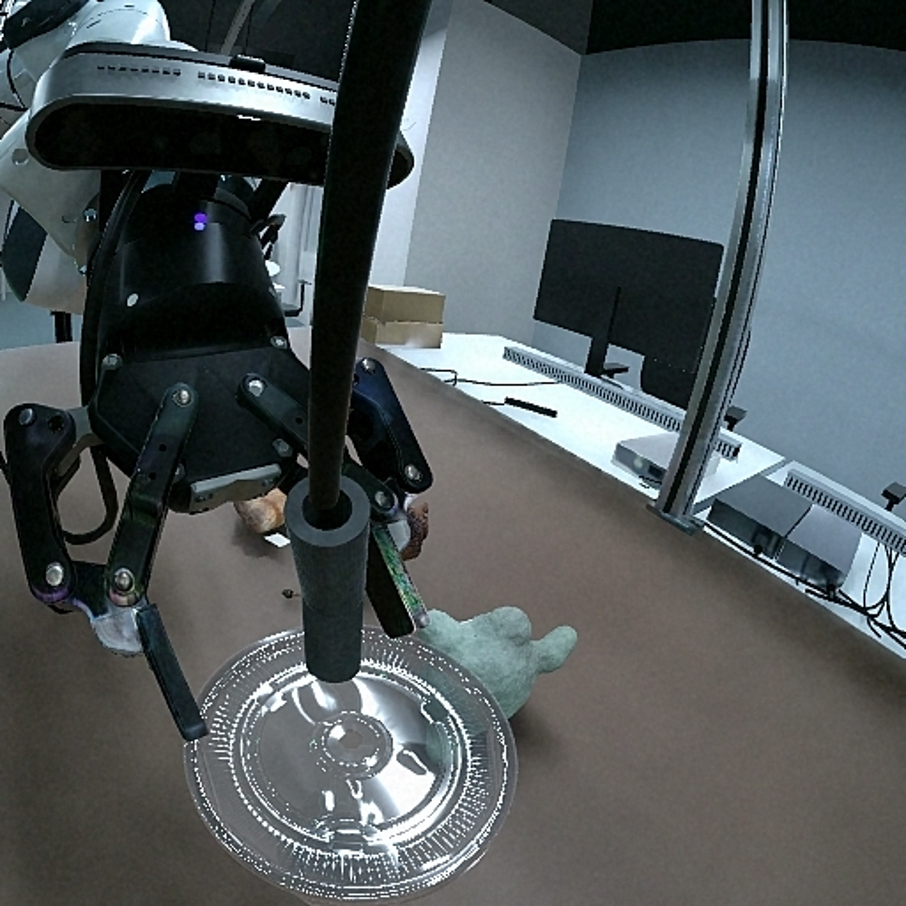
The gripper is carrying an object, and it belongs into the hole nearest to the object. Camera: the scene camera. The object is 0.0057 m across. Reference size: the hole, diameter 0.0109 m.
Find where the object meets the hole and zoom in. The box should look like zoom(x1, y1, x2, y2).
zoom(200, 380, 460, 640)
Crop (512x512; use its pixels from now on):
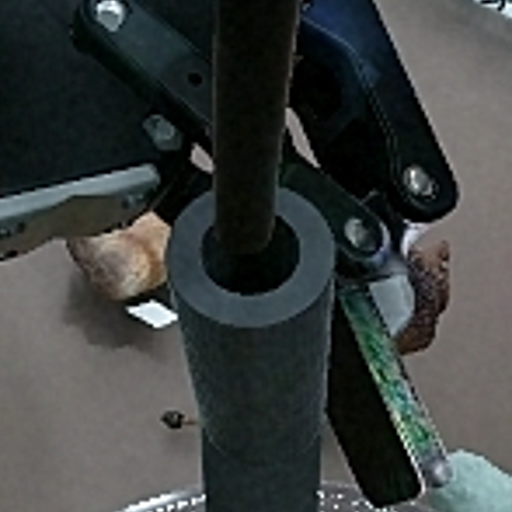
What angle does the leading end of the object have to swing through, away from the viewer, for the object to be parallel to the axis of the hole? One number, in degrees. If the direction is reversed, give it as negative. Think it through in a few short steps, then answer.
If it were straight, the object would be seen about 33° from end-on
It's seen about 27° from end-on
Its tail end leans 33 - 27 = 6° toward the viewer, so its leading end points away from the viewer
Answer: -6
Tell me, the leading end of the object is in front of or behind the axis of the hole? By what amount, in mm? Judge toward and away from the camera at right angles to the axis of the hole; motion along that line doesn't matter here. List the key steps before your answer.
Leading end at (243, 228), hole at (250, 250)
Gap along the axis ≈ 9.3 mm
Pushed straight in, it lands at (246, 277)
Its miss has a component of 25.9 px toward the viewer
Scale that way ≈ 8.04 px/mm
Offset = 25.9 / 8.04 = 3.2 mm
Answer: In front, 3.2 mm
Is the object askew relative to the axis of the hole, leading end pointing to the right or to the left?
Left
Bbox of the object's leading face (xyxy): [214, 202, 272, 255]
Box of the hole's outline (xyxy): [199, 208, 300, 295]
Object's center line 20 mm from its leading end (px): (249, 113)
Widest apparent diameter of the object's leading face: 59 px
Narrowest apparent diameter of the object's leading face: 52 px
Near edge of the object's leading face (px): (244, 255)
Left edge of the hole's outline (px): (199, 253)
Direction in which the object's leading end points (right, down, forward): [-0.26, 0.53, 0.81]
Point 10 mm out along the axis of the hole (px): (247, 197)
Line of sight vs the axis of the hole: 32°
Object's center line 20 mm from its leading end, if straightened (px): (236, 91)
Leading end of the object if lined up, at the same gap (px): (247, 201)
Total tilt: 7°
